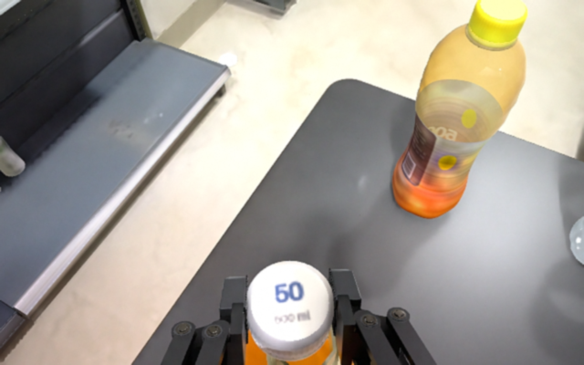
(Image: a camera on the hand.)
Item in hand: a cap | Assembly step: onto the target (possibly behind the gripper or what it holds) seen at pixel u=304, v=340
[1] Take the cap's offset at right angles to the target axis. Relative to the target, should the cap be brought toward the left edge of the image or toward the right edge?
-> It should be brought toward the right edge.

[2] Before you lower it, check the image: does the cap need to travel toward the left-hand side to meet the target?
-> No

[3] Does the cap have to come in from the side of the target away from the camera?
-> Yes

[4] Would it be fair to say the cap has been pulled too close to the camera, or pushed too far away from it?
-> pushed

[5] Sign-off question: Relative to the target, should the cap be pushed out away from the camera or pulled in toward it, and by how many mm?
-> In toward the camera, 5.8 mm
